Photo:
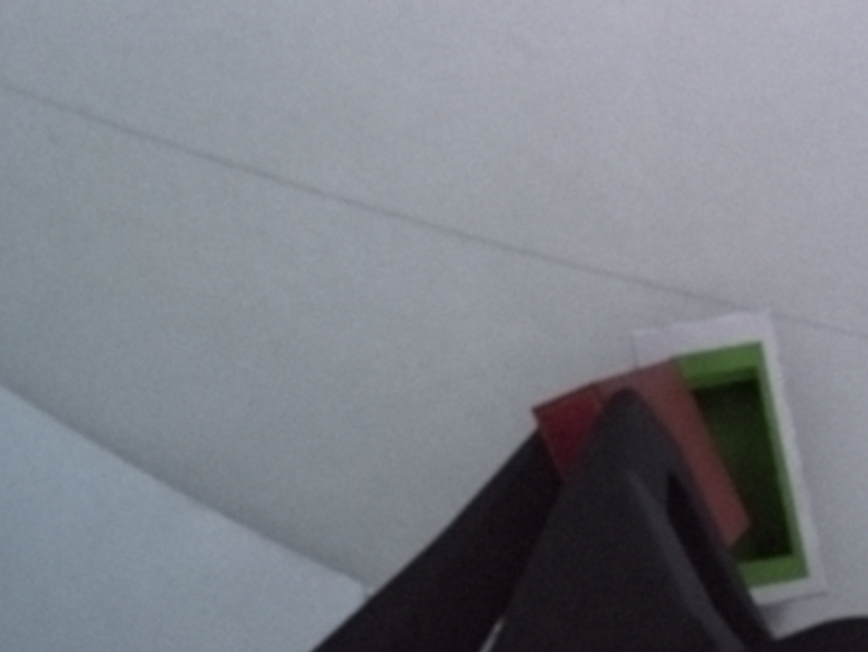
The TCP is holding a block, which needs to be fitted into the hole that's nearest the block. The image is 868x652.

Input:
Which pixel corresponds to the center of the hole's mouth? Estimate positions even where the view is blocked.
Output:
(737, 467)
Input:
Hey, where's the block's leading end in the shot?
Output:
(687, 450)
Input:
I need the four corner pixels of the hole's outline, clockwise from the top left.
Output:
(681, 378), (757, 364), (795, 556), (717, 570)
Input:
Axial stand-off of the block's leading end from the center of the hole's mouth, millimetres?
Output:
Hard to tell when looking along the axis: roughly 0 to 15 mm. A look from the side would settle it.
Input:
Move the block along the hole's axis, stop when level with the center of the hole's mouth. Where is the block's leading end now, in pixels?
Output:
(689, 452)
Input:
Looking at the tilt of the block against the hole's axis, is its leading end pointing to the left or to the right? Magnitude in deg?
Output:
Hard to tell from this view: probably between 4.0° right and 45.0° right. I'd look again from closer, or from another side.
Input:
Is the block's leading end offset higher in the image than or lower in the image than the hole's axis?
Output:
higher
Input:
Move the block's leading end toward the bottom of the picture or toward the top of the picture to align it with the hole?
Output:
down
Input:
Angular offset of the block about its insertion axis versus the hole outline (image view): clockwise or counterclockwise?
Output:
counterclockwise
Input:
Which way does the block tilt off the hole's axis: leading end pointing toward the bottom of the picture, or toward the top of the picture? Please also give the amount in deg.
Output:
Unclear from this view: somewhere between 35.0° up and 6.0° down. A closer look or another angle would help.
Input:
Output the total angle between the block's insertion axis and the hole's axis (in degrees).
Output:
18.1
